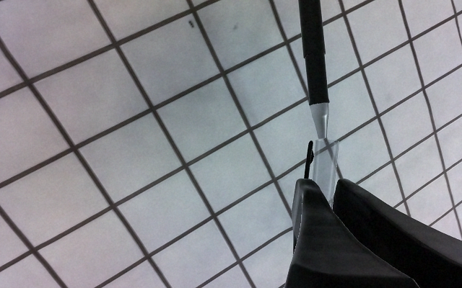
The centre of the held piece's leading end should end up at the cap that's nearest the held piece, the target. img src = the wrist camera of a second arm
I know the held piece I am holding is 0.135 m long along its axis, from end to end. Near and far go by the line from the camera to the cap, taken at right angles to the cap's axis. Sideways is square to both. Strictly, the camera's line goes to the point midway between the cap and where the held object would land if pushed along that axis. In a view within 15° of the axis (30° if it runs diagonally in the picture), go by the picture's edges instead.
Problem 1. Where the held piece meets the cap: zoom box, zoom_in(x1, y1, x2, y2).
zoom_in(270, 70, 370, 170)
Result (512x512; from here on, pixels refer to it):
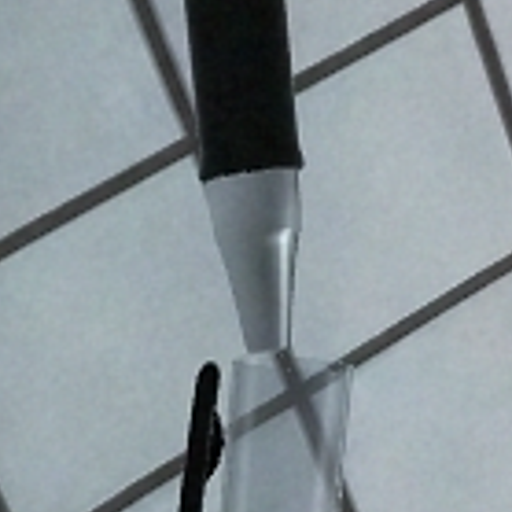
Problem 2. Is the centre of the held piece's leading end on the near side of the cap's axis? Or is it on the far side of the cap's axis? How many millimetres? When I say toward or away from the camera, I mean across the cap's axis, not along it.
Can't tell exactly from this view: somewhere between 6.0 mm to the near side and 6.0 mm to the far side. A closer look or another angle would help.
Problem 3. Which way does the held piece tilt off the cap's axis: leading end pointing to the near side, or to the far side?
near side
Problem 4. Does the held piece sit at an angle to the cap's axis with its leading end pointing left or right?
right
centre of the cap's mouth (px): (292, 362)
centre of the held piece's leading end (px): (268, 352)
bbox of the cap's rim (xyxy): [236, 355, 349, 370]
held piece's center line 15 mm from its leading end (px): (251, 179)
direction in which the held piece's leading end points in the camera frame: [0.10, 1.00, 0.00]
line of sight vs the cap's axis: 84°
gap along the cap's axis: 0.6 mm
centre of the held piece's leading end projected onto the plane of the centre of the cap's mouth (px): (268, 359)
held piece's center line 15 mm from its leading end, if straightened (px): (284, 176)
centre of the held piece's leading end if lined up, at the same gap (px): (292, 355)
